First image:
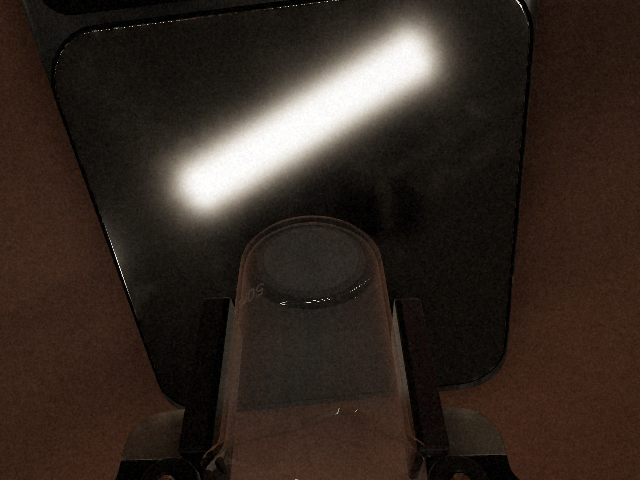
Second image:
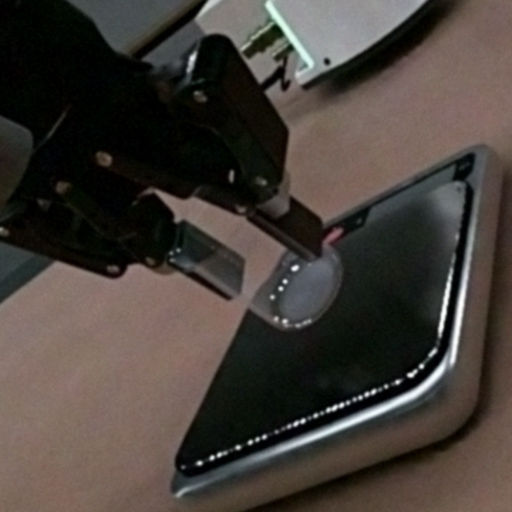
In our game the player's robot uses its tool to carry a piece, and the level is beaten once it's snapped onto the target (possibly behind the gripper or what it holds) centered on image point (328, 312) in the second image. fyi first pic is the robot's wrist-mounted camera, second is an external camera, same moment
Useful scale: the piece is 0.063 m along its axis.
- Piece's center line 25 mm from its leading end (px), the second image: [271, 262]
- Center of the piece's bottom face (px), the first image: [311, 260]
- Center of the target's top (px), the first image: [313, 241]
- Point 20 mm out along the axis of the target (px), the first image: [314, 271]
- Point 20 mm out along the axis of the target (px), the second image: [302, 280]
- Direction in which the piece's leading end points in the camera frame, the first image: [-0.03, -0.71, 0.70]
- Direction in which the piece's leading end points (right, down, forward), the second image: [0.66, 0.57, 0.49]
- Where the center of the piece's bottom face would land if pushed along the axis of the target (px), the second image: [327, 312]
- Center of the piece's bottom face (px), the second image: [309, 290]
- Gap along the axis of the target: 0.0140 m
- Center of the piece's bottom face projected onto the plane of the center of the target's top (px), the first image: [310, 240]
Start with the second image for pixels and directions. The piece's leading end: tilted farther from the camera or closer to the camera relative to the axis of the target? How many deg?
14.7° farther
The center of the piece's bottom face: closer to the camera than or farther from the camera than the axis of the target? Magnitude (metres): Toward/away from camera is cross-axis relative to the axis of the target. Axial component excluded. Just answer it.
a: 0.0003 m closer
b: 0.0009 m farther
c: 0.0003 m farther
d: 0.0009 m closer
b
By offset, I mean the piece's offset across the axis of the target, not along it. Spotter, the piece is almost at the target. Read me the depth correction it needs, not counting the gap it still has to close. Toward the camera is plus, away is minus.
+0.9 mm
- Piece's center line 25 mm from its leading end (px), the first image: [313, 328]
